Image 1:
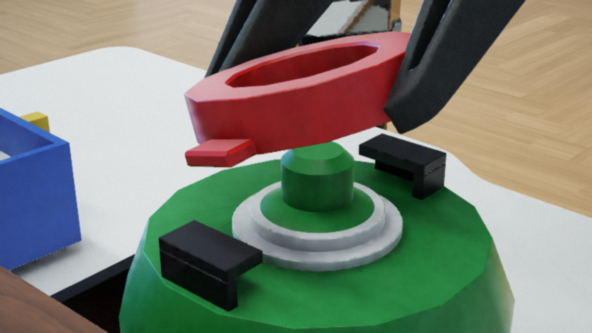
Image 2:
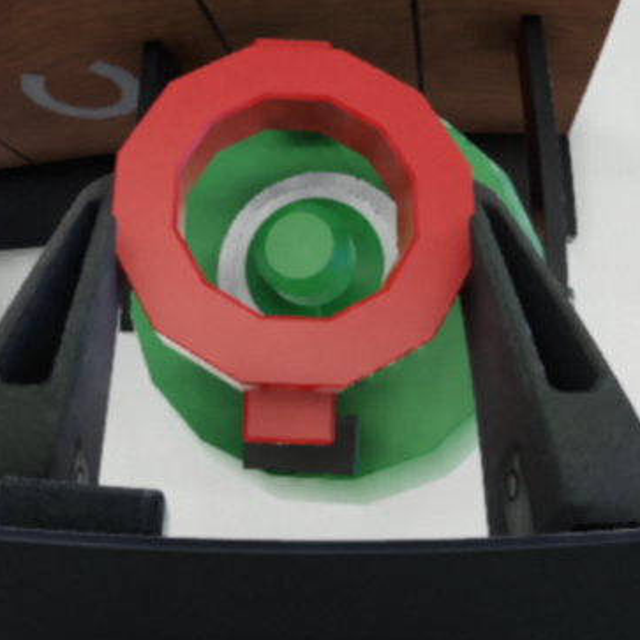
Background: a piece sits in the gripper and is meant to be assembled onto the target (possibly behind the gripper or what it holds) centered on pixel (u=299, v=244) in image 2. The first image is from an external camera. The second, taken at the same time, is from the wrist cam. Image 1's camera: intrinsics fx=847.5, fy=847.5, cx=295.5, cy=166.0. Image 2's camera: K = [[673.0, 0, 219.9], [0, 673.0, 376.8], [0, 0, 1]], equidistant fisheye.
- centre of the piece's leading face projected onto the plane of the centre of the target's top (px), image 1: [314, 149]
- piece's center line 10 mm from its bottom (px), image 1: [305, 78]

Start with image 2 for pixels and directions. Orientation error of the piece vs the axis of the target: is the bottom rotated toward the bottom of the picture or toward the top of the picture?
down

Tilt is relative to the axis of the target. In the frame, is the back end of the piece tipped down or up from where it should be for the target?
up
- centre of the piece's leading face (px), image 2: [291, 226]

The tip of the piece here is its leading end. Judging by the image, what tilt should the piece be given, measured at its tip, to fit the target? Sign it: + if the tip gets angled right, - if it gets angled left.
15°

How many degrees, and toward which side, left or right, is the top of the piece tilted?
15 degrees, right
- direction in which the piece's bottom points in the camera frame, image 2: [0.04, 0.11, 0.99]
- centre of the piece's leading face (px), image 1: [314, 114]
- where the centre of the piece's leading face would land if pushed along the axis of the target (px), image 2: [302, 241]
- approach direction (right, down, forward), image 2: [0.30, 0.07, 0.95]
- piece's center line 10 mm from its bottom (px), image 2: [295, 208]
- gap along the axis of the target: 10 mm
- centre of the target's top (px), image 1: [317, 149]
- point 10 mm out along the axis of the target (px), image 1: [317, 115]

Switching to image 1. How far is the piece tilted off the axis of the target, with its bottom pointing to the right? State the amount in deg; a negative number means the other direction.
13

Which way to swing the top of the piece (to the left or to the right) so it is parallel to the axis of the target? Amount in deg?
right, 13°
